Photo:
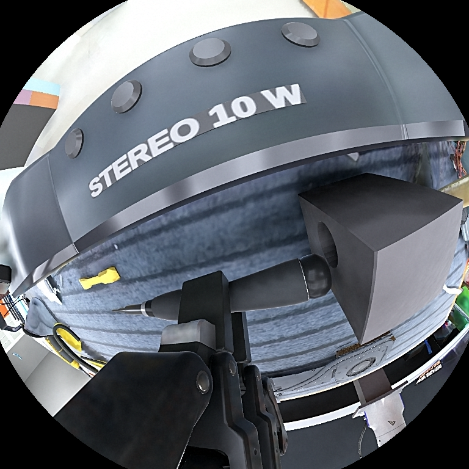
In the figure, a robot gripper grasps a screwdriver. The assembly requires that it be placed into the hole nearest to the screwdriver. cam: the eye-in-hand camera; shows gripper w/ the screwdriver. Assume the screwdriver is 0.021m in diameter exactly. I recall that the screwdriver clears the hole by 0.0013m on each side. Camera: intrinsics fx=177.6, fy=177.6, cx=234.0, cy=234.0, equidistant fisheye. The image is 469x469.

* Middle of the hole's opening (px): (327, 244)
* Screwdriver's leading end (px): (329, 271)
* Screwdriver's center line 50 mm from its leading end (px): (230, 297)
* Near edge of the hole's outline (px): (333, 240)
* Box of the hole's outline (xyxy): [317, 221, 337, 268]
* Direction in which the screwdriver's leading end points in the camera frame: [0.93, -0.29, -0.24]
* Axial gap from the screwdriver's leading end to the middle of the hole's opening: 3.2 mm
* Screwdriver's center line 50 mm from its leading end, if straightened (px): (229, 301)
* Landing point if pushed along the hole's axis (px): (335, 269)
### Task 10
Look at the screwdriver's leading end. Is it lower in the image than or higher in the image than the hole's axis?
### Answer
Lower
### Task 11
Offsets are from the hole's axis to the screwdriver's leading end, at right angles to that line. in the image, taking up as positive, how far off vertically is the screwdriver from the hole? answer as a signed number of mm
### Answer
-12.2 mm
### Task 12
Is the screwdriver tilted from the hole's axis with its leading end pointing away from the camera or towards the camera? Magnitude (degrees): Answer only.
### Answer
Towards, 3 deg
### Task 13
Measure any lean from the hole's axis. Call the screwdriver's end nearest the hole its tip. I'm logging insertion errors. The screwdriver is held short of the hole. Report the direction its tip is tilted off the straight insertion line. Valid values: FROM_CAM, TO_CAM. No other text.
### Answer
TO_CAM
